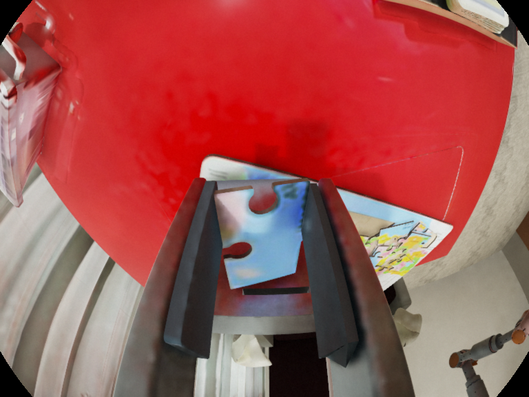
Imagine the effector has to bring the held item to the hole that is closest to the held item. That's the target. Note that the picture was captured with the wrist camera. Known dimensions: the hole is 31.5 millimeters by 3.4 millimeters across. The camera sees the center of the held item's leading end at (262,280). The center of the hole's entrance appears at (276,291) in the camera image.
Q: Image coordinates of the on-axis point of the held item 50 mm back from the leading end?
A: (265,185)
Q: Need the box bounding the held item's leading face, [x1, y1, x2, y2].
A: [229, 271, 293, 289]
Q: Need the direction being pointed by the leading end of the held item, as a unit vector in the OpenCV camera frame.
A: [-0.02, 0.80, 0.60]
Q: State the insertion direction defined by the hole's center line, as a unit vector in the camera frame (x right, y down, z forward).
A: [0.03, 0.76, 0.64]
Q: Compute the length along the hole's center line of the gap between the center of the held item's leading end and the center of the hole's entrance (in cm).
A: 0.74 cm
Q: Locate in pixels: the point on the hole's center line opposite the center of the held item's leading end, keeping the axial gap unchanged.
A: (276,284)
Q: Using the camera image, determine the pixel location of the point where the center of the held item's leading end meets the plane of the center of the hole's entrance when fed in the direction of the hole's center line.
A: (263,288)
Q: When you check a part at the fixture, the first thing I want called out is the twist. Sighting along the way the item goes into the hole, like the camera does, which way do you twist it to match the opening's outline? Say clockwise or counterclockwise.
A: clockwise
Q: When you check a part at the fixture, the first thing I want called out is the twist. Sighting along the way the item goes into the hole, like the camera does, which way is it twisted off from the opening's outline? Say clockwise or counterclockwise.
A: counterclockwise
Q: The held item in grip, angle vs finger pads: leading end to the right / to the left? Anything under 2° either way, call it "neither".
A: neither
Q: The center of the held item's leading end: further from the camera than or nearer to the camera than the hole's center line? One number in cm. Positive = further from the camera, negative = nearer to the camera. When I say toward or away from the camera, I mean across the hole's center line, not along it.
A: 0.20
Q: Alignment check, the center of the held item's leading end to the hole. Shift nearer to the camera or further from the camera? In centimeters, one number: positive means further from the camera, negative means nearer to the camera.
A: -0.20
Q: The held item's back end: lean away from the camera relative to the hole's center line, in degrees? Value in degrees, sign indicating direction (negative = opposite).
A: 4
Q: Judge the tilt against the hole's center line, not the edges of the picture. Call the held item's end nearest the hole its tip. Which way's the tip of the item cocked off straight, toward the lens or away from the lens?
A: Toward
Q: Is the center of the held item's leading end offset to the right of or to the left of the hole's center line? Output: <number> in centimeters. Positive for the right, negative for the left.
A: -0.61
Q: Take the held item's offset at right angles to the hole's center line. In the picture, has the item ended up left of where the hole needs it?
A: Yes
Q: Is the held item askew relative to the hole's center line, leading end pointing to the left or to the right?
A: left
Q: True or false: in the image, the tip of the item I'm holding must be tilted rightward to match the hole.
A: True
